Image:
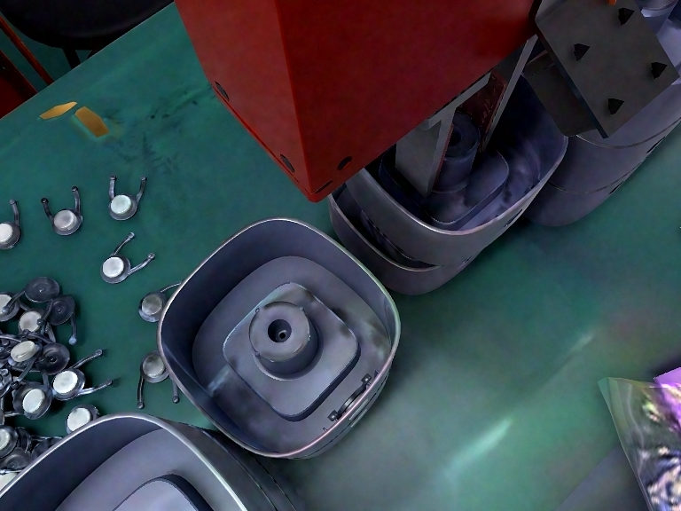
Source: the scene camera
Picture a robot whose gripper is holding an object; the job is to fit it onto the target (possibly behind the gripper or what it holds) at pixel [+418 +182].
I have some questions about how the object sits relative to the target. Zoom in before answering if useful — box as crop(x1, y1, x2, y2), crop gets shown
crop(250, 0, 650, 400)
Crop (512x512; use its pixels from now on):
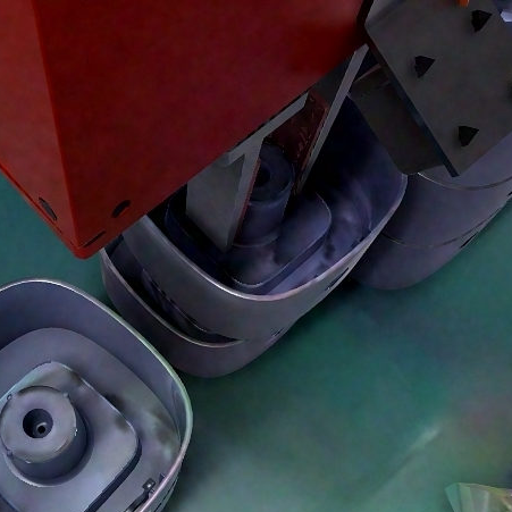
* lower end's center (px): (241, 223)
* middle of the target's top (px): (215, 233)
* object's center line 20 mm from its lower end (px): (249, 198)
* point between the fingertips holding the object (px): (243, 201)
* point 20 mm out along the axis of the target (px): (220, 207)
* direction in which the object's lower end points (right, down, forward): [0.03, 0.31, 0.95]
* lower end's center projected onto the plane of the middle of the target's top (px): (238, 234)
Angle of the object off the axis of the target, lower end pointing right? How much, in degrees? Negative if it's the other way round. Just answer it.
-1
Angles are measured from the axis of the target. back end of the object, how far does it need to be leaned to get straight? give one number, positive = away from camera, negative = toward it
+2°
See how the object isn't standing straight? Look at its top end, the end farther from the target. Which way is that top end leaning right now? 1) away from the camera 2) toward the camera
2
